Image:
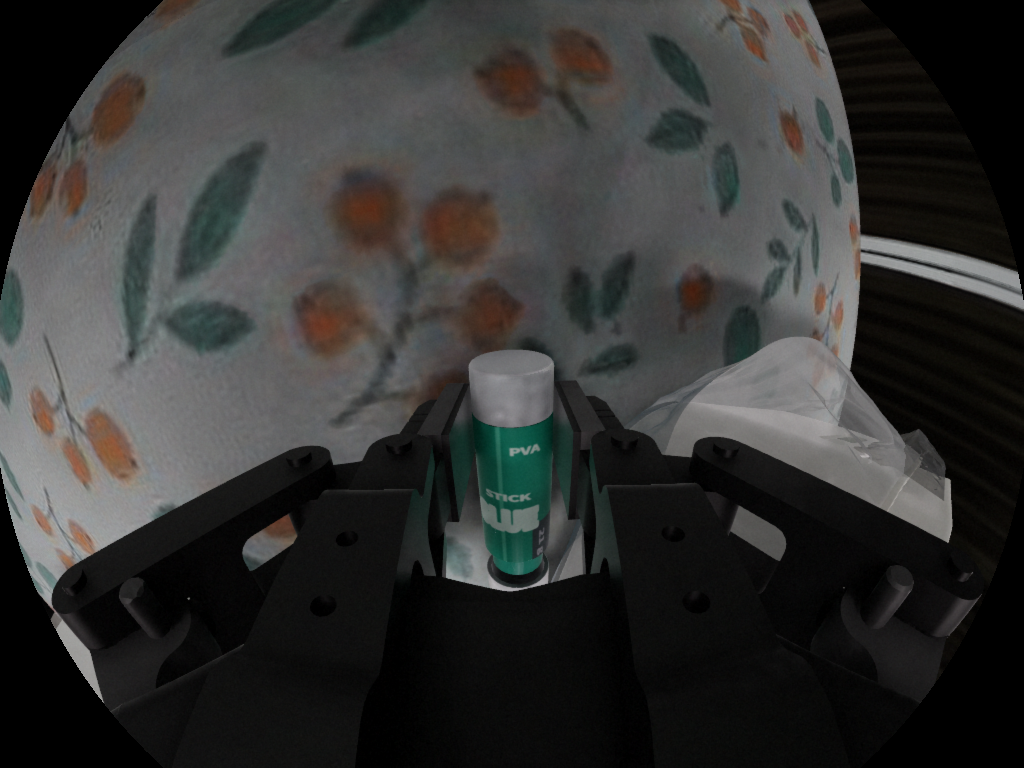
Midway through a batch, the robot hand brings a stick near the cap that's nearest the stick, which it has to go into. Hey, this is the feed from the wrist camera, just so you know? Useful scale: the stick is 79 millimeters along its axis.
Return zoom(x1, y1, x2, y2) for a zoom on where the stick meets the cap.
zoom(390, 370, 620, 600)
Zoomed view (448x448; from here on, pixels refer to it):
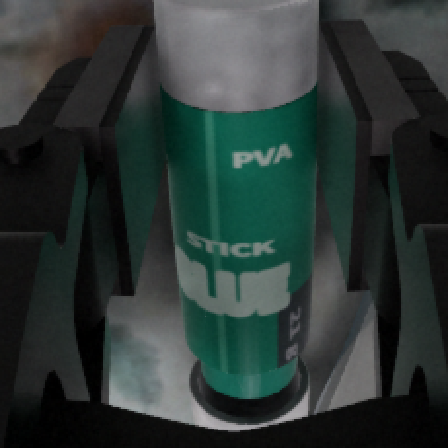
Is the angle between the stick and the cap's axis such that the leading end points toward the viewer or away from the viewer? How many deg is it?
Away, 0.8 degrees
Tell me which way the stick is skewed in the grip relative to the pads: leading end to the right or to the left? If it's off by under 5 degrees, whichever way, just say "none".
none
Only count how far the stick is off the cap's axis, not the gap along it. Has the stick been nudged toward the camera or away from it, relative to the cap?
Away from it
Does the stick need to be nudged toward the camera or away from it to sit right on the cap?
Toward it
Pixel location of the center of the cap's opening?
x=249, y=377
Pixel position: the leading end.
x=248, y=362
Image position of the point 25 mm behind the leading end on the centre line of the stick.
x=245, y=273
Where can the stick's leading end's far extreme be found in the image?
x=247, y=329
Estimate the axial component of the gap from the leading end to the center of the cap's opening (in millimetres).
2.6 mm
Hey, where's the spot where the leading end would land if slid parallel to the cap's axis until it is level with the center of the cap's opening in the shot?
x=248, y=371
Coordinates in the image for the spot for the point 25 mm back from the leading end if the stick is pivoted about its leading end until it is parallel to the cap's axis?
x=244, y=272
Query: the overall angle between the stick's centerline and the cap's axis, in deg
0.9 degrees
